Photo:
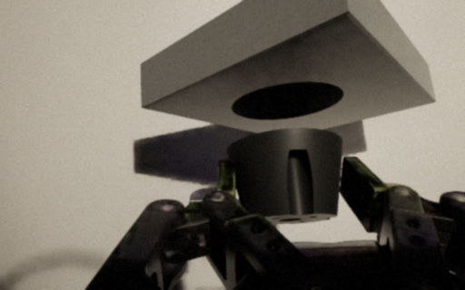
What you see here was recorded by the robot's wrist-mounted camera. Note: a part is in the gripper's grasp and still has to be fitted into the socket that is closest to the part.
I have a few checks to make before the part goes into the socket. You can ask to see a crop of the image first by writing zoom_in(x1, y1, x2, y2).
zoom_in(200, 40, 450, 290)
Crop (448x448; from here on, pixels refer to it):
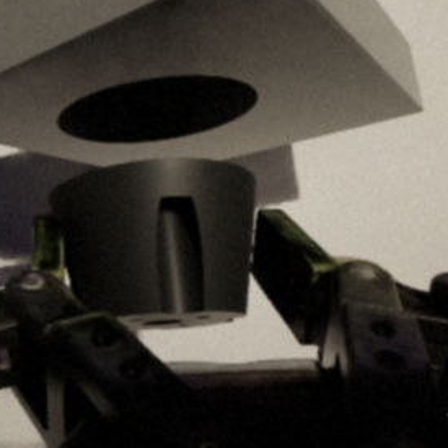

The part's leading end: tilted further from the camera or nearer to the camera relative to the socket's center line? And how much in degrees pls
8° further

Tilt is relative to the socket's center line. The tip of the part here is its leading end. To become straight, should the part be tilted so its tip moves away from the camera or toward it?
It should be tilted so its tip moves toward the camera.

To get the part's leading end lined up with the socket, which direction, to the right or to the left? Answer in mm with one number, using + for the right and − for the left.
4.6

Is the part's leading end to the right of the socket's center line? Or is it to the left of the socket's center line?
Left

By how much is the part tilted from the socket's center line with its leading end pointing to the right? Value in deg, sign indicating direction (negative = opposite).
0

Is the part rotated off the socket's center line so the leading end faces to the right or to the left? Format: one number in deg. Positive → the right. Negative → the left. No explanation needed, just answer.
0

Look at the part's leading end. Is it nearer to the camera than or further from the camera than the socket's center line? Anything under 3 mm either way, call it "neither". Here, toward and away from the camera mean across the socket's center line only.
Nearer

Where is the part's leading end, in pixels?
(149, 196)

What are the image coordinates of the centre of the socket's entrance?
(155, 114)

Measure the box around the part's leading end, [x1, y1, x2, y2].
[47, 158, 256, 224]

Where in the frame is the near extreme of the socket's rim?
(152, 78)

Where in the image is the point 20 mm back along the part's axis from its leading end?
(156, 261)

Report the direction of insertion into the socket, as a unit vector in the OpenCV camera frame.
[-0.08, -0.98, 0.21]

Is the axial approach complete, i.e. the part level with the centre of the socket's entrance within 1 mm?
No

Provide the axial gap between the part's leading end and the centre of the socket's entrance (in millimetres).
28.7

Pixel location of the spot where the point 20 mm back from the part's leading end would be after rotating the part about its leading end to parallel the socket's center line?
(157, 262)

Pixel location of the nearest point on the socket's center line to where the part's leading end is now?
(165, 200)

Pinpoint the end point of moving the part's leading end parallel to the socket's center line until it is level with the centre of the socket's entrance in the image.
(139, 108)

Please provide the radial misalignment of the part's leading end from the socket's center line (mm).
9.6
